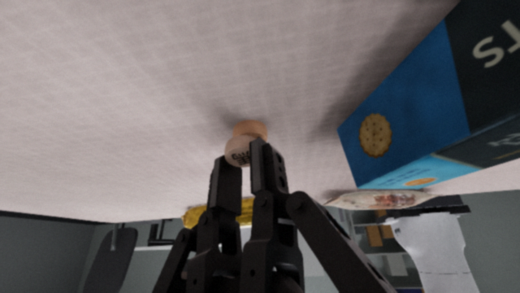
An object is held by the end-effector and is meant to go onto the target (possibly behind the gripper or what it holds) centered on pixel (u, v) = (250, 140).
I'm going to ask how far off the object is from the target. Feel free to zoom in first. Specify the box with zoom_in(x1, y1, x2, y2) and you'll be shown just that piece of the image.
zoom_in(210, 90, 310, 190)
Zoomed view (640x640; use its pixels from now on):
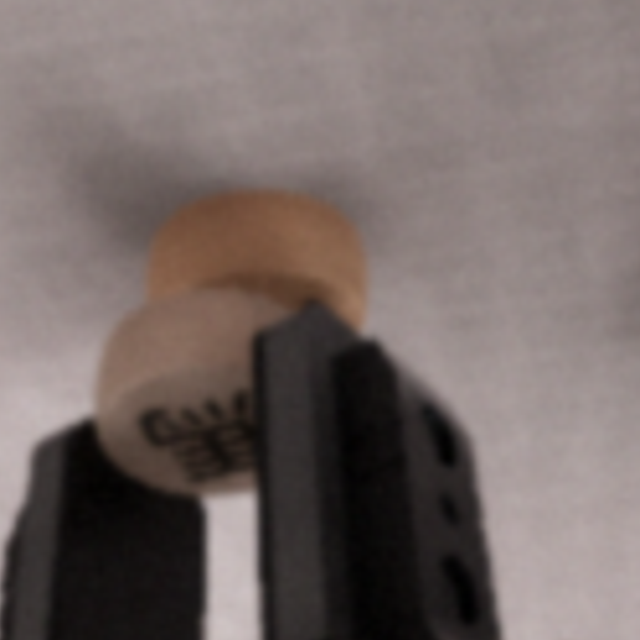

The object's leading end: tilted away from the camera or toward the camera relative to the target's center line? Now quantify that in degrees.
12 degrees away

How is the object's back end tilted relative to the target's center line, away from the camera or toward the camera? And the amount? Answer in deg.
12 degrees toward

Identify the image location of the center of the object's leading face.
(213, 358)

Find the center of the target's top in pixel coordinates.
(258, 326)

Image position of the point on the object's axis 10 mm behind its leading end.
(213, 433)

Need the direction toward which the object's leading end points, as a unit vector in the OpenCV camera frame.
[-0.05, -0.79, 0.61]

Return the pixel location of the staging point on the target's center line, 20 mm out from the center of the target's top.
(263, 496)

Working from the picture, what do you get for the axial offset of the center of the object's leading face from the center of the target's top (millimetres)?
4.2

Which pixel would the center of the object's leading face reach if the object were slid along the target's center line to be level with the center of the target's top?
(213, 324)

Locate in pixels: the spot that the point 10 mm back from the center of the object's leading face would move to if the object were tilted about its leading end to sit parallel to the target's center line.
(214, 443)
